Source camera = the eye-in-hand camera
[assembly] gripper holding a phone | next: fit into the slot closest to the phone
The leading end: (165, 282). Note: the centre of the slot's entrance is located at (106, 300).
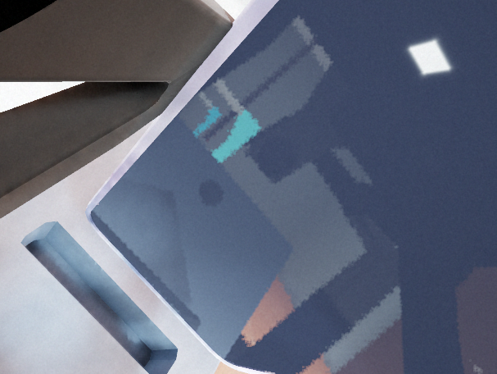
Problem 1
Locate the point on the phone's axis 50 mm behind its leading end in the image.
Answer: (249, 267)
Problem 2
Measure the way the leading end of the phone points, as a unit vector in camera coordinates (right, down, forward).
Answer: [-0.57, 0.33, 0.75]
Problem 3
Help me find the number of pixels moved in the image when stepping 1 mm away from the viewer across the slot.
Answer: 2.6
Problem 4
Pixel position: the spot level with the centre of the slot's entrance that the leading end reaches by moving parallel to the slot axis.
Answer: (132, 295)
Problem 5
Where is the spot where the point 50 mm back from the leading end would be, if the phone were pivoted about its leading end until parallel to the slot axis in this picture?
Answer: (258, 247)
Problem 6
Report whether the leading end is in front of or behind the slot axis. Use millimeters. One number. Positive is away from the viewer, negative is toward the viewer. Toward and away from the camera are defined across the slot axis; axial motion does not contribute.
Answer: 10.7
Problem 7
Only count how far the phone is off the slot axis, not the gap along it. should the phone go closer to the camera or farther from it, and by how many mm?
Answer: closer to the camera, 10.7 mm
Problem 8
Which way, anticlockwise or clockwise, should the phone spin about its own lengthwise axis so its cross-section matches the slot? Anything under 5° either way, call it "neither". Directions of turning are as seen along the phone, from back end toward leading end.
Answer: neither
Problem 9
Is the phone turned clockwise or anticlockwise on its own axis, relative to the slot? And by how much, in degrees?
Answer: Anticlockwise, 1°
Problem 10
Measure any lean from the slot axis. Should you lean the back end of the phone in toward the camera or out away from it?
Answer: away
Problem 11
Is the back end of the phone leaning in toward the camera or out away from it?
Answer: toward
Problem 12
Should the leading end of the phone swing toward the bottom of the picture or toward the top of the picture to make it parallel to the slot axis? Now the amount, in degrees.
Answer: Down, 4°
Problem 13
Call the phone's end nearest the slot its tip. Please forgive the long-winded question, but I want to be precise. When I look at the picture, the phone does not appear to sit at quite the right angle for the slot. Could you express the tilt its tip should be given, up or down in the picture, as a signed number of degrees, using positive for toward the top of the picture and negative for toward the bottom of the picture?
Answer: -4°
